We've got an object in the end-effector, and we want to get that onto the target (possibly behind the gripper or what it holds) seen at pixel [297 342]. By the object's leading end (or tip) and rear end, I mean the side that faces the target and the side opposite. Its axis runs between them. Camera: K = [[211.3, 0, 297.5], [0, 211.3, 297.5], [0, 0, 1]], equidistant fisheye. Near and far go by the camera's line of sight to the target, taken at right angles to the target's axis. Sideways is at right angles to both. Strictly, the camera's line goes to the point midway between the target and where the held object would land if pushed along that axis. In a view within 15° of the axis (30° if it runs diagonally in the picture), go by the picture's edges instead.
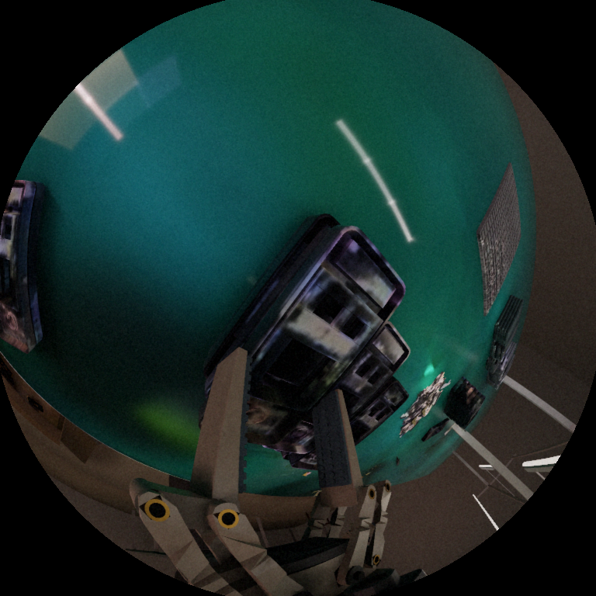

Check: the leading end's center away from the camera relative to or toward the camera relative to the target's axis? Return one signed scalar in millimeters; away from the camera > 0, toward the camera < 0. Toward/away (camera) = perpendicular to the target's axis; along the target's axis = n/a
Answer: -3.7
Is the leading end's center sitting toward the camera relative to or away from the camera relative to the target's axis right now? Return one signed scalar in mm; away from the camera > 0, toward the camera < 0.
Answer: -3.7
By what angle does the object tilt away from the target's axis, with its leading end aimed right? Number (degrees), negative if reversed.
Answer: 0
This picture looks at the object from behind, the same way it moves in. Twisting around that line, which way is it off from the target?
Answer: Counterclockwise.
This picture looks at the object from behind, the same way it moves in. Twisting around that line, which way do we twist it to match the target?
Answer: Clockwise.
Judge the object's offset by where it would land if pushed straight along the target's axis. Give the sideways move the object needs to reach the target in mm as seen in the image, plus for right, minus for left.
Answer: +3.7 mm
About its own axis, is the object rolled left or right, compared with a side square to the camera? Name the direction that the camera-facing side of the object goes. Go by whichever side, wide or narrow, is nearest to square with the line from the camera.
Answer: Left
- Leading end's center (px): (296, 353)
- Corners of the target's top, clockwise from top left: (336, 221), (388, 282), (269, 421), (199, 398)
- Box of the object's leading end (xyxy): [195, 218, 394, 433]
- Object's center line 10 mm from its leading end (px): (303, 364)
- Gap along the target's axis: 12.3 mm
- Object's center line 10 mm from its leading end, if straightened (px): (303, 364)
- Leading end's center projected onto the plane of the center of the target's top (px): (288, 342)
